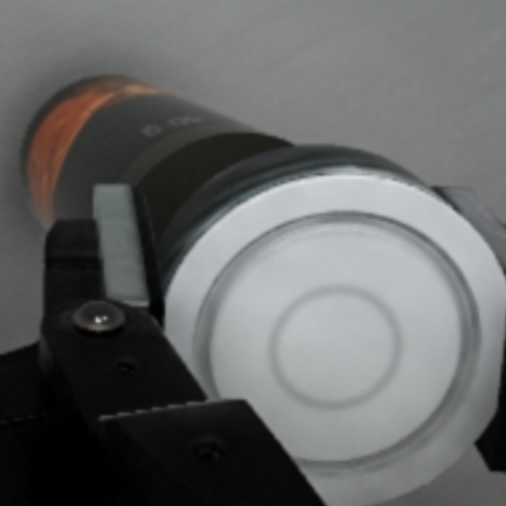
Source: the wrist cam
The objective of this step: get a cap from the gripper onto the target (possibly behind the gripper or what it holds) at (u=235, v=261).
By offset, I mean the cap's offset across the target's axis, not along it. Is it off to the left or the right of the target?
left
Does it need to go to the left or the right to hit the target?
right
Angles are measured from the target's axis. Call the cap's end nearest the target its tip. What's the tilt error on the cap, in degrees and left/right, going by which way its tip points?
9° right
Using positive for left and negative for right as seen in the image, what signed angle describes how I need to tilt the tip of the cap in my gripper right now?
9°
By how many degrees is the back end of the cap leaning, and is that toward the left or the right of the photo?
9°, toward the left.
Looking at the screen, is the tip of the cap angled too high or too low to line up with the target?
Too high
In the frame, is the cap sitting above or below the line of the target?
Above
